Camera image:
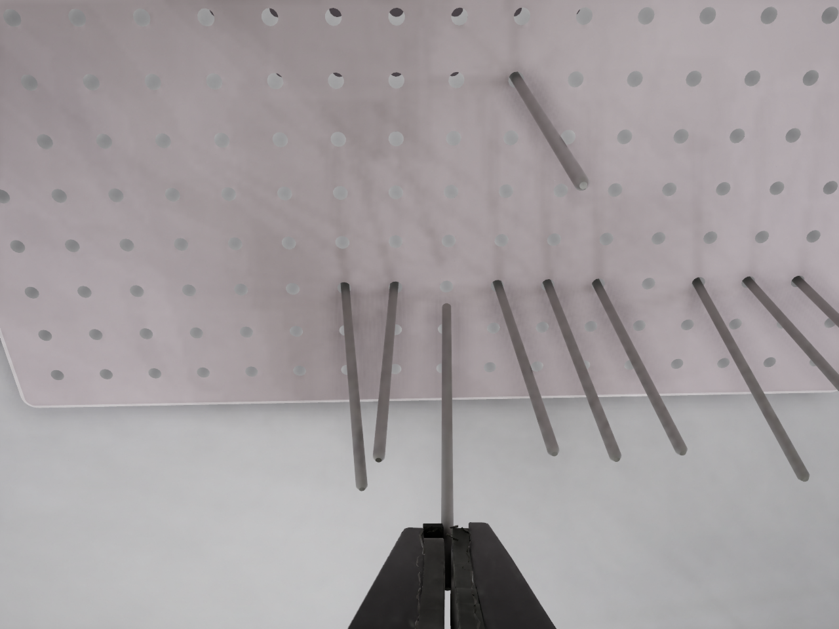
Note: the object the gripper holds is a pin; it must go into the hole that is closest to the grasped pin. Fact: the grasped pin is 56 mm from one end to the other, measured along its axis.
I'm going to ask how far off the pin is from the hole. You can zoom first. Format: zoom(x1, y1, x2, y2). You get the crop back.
zoom(370, 260, 560, 450)
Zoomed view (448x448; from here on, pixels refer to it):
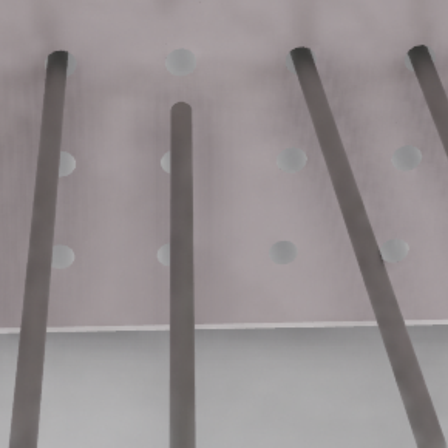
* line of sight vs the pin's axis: 40°

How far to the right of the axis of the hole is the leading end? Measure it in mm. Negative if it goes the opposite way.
-0.4

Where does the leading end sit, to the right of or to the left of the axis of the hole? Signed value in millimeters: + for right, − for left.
-0.4

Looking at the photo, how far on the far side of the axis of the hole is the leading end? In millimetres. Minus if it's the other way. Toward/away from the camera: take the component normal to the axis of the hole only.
-0.1
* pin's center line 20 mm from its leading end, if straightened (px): [200, 255]

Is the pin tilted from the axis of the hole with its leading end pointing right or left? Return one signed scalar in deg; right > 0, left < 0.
+5
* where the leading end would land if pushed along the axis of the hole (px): [175, 62]
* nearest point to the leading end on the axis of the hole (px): [186, 105]

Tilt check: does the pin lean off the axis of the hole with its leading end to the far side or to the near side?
near side
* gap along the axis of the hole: 6.9 mm
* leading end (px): [181, 105]
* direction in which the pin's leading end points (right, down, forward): [0.03, -0.66, 0.76]
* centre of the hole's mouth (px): [181, 62]
